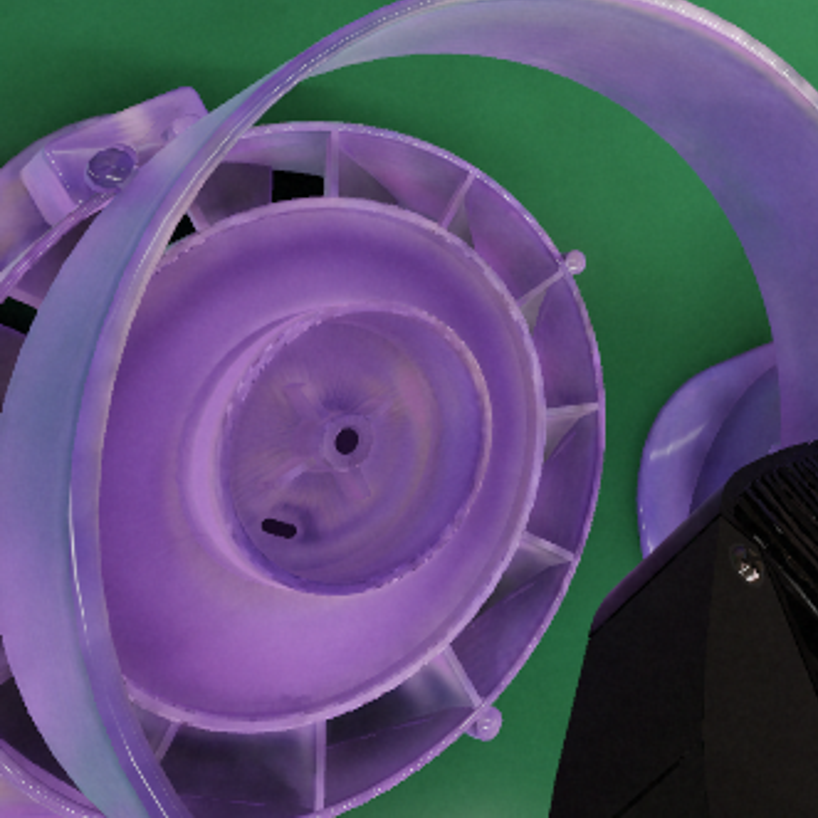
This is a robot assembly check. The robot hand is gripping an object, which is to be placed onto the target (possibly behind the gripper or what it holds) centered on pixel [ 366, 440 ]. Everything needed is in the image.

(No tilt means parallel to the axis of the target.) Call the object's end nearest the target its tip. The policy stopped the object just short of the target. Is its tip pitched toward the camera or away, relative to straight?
Its tip is pitched away from the camera.

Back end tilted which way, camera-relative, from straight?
Toward the camera.

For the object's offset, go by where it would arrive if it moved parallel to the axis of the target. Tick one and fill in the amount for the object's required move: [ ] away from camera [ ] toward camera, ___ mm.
Toward camera, 3.3 mm

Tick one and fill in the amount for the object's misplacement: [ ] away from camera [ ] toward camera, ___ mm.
Away from camera, 3.3 mm

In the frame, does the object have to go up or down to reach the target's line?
It has to go down in the frame.

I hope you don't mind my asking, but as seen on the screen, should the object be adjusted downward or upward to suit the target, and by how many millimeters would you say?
Downward, 3.5 mm
